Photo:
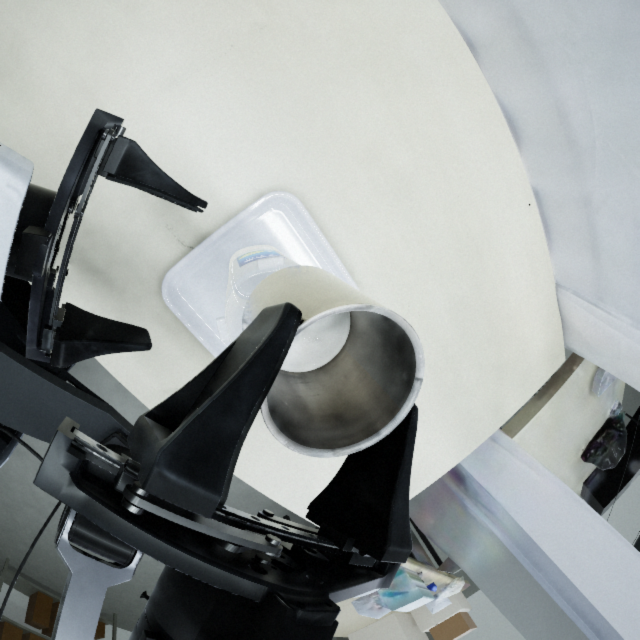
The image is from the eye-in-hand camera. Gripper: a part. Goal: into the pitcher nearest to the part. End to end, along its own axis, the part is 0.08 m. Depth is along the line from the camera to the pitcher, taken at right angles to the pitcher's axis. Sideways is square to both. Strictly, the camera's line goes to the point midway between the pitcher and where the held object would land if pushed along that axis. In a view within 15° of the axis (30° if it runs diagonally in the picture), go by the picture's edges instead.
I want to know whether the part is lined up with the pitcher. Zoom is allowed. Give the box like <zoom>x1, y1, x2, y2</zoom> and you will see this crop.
<zoom>130, 170, 430, 470</zoom>
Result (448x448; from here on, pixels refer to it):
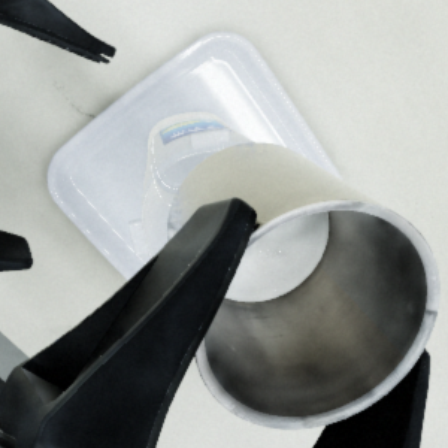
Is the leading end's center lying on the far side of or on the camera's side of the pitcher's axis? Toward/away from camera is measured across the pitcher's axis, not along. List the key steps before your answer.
Leading end at [253, 227], pitcher at [227, 227]
Gap along the axis ≈ 29.4 mm
Pushed straight in, it lands at [239, 205]
Its miss has a component of 13.9 px towards the camera
Scale that way ≈ 2.01 px/mm
Offset = 13.9 / 2.01 = 6.9 mm
Final answer: camera's side
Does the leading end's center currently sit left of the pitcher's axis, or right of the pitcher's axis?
right
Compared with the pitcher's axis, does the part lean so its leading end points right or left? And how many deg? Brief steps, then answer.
Leading end at [253, 227]
50 mm back along its center line: [291, 280]
If it were straight, that would be at [289, 282]
The difference has a component of 3.1 px right
At about 3.19 px/mm, that's 3.1 / 3.19 = 1.0 mm
Its rear end leans asin(1.0 / 50) = 1° that way, so its leading end points left
Final answer: left, 1°
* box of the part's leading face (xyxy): [166, 141, 332, 303]
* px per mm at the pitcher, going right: 2.2
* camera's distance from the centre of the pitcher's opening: 22.7 cm
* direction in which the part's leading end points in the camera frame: [-0.30, -0.33, 0.90]
